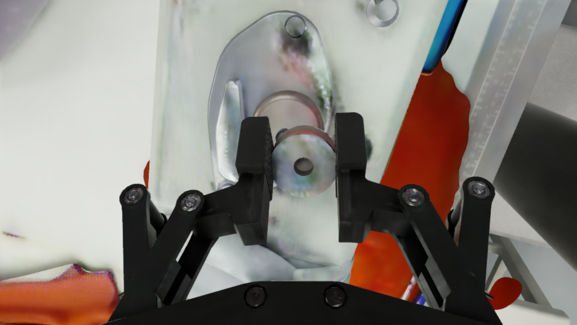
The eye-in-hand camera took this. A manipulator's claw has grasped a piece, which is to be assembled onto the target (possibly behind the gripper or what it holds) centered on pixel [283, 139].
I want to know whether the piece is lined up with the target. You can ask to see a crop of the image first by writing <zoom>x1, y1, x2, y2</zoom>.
<zoom>250, 100, 350, 200</zoom>
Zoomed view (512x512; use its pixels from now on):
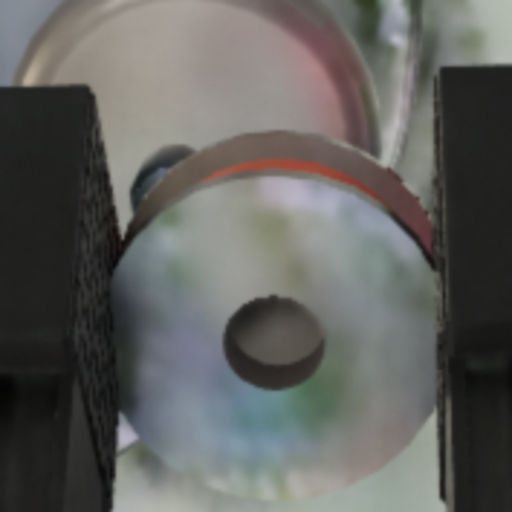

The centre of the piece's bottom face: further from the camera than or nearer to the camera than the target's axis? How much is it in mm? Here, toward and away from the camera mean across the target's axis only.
further, 1.4 mm

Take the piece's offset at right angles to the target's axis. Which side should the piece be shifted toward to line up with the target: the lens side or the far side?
the lens side

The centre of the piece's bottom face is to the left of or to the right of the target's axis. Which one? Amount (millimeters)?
right, 8.5 mm

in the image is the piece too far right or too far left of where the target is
too far right

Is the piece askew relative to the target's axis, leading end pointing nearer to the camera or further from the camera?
nearer
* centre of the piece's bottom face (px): [281, 291]
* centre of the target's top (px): [168, 201]
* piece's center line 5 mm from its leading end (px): [277, 321]
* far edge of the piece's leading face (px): [243, 437]
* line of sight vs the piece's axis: 22°
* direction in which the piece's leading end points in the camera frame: [0.08, -0.39, 0.92]
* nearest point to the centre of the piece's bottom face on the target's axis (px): [156, 239]
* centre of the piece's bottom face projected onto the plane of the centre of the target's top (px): [286, 251]
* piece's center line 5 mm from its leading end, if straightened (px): [277, 317]
